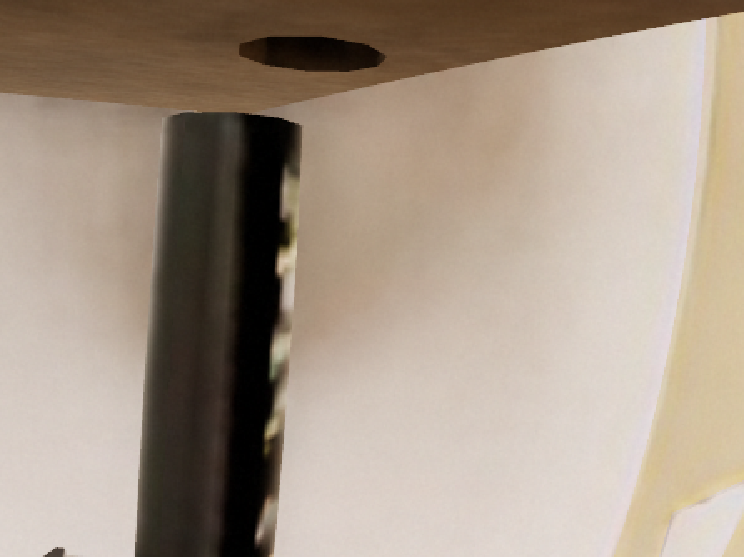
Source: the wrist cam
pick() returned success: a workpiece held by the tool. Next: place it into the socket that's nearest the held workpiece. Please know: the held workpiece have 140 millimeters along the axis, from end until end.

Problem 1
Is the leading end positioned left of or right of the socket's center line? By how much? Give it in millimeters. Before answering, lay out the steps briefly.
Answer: Leading end at (234, 121), socket at (313, 55)
Gap along the axis ≈ 4.9 mm
Pushed straight in, it lands at (238, 50)
Its miss has a component of 74.4 px left
Scale that way ≈ 14.74 px/mm
Offset = 74.4 / 14.74 = 5.0 mm
Answer: 5.0 mm left
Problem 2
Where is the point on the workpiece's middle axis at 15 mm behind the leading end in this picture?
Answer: (221, 342)
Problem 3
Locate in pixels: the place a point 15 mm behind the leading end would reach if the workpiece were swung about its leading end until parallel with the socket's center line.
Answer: (220, 343)
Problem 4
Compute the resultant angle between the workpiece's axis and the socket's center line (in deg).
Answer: 1
